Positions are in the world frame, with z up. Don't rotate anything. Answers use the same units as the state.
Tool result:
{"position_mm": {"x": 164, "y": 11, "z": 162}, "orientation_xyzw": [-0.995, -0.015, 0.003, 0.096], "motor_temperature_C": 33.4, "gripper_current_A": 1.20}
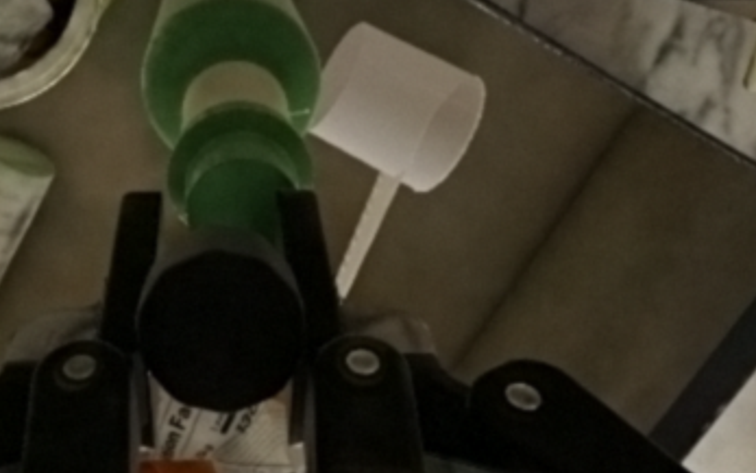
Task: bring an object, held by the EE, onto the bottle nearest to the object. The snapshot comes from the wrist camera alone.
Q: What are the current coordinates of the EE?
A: {"x": 164, "y": 11, "z": 162}
